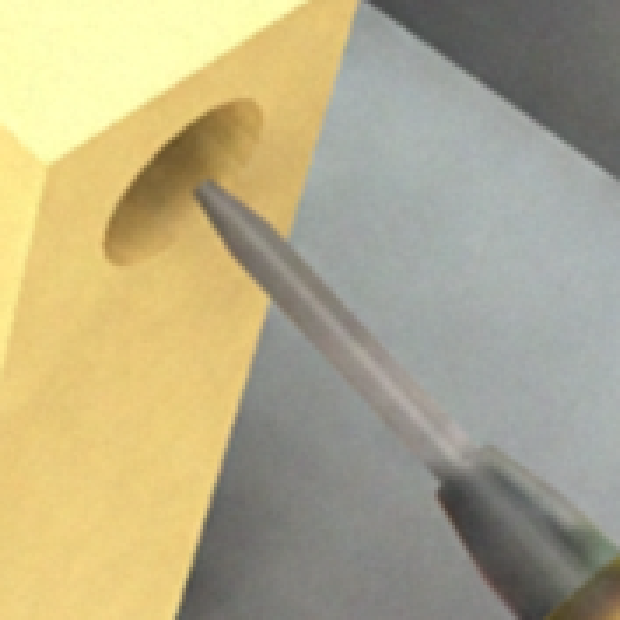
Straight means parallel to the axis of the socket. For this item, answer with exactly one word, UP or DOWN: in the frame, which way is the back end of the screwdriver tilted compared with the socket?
DOWN
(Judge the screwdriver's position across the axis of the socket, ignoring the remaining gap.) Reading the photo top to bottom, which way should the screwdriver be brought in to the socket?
Toward the bottom
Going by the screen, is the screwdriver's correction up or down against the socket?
The correction is down on the screen.
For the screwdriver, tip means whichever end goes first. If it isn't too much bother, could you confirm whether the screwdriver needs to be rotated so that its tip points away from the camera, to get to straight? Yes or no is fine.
Yes
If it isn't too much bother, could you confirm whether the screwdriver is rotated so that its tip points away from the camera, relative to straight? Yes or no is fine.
No
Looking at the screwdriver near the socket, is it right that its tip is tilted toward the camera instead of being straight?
Yes
